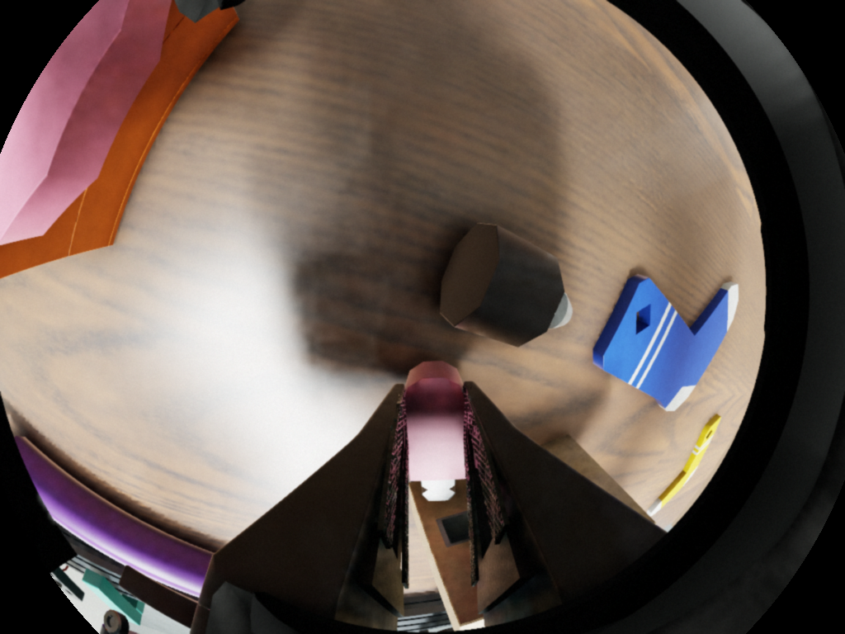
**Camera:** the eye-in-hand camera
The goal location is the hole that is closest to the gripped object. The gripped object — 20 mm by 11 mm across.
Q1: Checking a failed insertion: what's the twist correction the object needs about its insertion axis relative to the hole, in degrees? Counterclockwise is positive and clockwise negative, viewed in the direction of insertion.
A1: 16°
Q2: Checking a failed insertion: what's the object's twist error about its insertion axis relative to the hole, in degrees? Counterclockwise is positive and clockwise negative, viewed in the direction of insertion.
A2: -16°
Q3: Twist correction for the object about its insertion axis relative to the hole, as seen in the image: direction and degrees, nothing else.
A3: counterclockwise 16°
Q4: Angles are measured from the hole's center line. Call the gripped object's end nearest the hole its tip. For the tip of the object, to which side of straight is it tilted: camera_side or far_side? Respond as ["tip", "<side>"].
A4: ["tip", "camera_side"]
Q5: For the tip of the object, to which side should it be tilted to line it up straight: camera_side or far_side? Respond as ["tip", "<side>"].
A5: ["tip", "far_side"]
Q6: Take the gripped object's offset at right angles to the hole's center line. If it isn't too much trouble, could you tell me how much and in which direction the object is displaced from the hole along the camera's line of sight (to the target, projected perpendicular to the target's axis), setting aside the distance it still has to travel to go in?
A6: 7.4 mm away from the camera
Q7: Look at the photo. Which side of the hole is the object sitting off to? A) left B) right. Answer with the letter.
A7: A
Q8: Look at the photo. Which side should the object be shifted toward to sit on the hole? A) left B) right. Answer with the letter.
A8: B
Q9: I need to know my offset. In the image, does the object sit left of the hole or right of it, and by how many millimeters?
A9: Left of it, 13.2 mm
